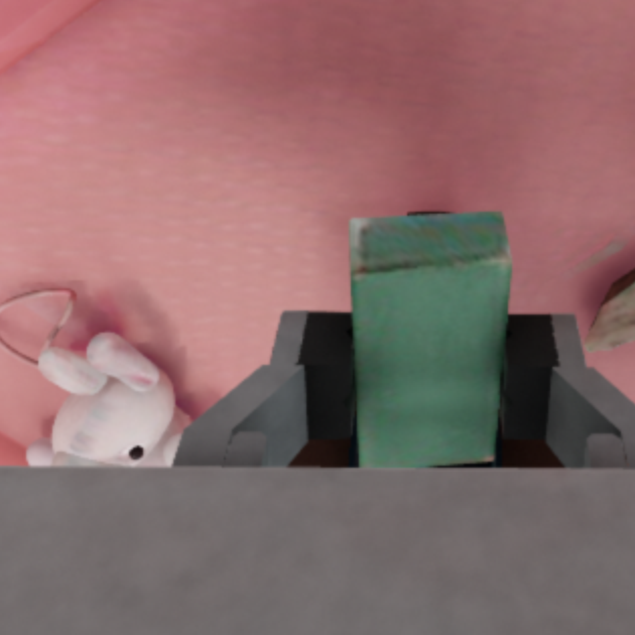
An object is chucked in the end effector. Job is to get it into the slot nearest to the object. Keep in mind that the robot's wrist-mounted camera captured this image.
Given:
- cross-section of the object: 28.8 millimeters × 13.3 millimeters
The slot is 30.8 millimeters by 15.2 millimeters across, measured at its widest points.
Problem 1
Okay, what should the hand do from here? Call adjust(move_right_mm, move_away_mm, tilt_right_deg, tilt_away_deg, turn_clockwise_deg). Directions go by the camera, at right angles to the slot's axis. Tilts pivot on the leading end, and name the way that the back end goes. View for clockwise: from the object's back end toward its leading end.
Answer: adjust(0.1, 0.1, -1, 1, 6)
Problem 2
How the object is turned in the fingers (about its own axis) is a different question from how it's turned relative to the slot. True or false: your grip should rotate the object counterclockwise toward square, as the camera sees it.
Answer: False
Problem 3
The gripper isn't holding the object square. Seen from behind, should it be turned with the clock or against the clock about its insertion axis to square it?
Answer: It should be turned with the clock.
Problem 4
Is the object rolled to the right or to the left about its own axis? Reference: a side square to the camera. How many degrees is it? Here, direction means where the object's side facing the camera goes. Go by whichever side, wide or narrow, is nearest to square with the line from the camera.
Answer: right, 5.4°
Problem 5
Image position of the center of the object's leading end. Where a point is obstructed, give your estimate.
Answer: (425, 440)
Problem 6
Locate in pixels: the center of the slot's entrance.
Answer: (425, 447)
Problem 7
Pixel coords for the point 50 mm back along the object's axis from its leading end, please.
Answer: (428, 284)
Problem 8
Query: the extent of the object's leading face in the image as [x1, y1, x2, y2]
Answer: [358, 408, 494, 473]
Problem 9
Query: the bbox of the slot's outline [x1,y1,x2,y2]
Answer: [352, 417, 496, 480]
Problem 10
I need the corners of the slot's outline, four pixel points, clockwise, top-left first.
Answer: (358, 417), (494, 418), (496, 480), (352, 479)
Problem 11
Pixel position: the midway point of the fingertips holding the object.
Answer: (429, 334)
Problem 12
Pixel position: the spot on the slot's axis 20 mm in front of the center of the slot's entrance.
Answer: (425, 390)
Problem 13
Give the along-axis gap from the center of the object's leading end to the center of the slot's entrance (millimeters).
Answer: 3.0 mm
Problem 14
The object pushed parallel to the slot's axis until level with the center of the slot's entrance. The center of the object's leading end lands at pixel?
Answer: (425, 448)
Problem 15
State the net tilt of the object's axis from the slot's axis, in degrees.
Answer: 1.4°
